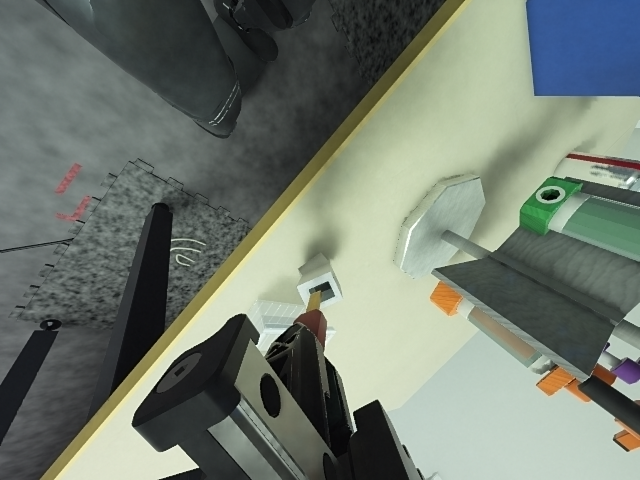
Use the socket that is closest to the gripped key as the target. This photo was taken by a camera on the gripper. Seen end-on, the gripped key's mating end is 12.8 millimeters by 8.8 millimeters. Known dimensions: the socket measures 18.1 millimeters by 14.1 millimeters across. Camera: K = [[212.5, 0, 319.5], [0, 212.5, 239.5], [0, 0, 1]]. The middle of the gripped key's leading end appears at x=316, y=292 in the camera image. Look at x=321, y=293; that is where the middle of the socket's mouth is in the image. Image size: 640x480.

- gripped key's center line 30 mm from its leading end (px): x=311, y=318
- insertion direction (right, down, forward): [0.04, -0.05, 1.00]
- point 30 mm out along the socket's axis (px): x=320, y=306
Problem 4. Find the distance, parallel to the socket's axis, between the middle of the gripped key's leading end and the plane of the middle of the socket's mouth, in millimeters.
Hard to tell from this far: about 4 to 23 mm. A closer look would settle it.
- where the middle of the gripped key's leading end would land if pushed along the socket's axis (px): x=317, y=289
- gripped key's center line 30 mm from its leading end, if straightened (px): x=313, y=307
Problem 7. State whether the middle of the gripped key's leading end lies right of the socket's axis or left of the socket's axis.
left
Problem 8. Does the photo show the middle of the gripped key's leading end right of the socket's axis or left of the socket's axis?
left
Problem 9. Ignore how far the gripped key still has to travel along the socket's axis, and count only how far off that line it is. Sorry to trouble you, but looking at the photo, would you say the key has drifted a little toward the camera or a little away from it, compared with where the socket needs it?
toward
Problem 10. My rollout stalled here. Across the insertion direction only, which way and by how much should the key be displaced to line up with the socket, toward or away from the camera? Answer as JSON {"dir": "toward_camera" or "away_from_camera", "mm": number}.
{"dir": "away_from_camera", "mm": 2.3}
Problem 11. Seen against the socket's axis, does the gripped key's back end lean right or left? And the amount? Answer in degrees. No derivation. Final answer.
left, 2°
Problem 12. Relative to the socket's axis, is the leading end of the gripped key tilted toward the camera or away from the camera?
toward
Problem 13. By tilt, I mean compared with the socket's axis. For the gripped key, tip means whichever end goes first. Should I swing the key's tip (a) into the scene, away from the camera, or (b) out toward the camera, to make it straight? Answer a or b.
a
